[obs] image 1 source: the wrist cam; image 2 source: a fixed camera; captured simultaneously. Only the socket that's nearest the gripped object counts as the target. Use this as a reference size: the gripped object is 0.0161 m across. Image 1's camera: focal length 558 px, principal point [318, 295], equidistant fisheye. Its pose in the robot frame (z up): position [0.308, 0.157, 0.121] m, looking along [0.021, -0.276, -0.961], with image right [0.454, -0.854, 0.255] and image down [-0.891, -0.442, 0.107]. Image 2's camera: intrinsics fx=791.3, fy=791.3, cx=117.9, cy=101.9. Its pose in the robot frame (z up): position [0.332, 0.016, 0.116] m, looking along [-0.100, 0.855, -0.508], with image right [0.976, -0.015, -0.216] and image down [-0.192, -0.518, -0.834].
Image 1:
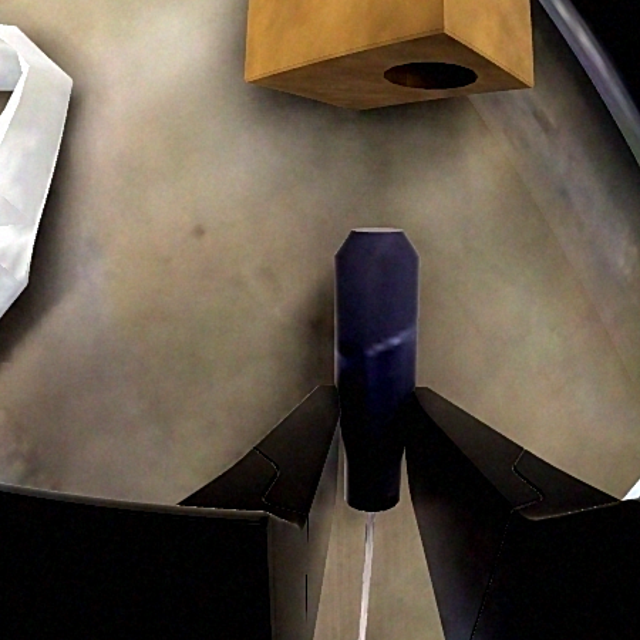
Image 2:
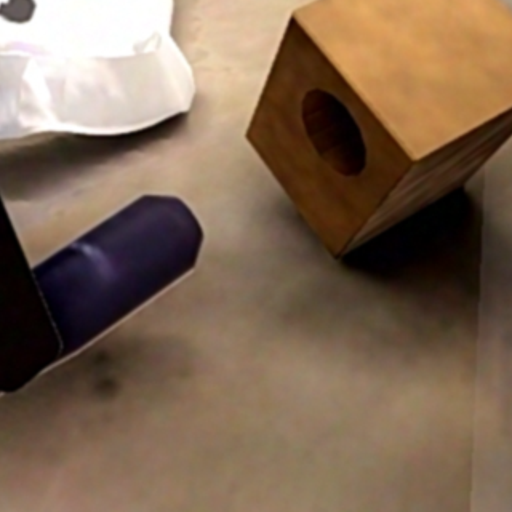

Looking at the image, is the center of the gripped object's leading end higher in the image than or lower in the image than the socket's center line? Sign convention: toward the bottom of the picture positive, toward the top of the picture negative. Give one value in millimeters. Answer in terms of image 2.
1.5
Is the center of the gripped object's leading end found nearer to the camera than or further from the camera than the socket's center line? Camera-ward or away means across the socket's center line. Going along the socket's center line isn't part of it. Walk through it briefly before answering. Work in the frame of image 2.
Image 2: leading end at [187, 218], socket at [332, 133]
Image 1: leading end at [377, 229], socket at [430, 76]
Let g be the gap along the axis, d the offset away from image 2's camera, and s the offset downward in image 2
s ≈ 1.5 mm
In image 2 it looks 29.2 mm out along the axis: 0.87 g + 0.49 d = 29.2
In image 1 it looks -9.3 mm across the axis (right is positive): -0.96 d + 0.27 s = -9.3
Solving: g = 27.9 mm, d = 10.1 mm
Answer: Further
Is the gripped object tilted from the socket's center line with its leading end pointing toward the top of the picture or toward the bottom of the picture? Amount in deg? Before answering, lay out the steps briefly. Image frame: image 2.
Leading end at [187, 218]
20 mm back along its center line: [94, 282]
If it were straight, that would be at [88, 271]
The difference has a component of 12.9 px toward the bottom of the picture
At about 5.98 px/mm, that's 12.9 / 5.98 = 2.2 mm
Its tail end leans asin(2.2 / 20) = 6° that way, so its leading end points toward the top of the picture
Answer: Up, 6°
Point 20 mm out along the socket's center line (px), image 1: [429, 186]
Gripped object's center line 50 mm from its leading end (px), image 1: [372, 473]
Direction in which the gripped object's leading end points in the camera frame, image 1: [-0.01, -0.98, -0.21]
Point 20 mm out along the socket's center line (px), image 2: [238, 182]
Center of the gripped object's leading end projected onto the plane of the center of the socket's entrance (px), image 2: [312, 152]
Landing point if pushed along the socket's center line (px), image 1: [380, 82]
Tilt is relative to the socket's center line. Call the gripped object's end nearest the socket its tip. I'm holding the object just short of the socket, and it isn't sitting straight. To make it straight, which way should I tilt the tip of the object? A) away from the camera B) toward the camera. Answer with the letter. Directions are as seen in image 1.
A
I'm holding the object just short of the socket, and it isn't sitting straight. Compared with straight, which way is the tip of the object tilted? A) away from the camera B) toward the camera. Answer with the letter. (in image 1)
B
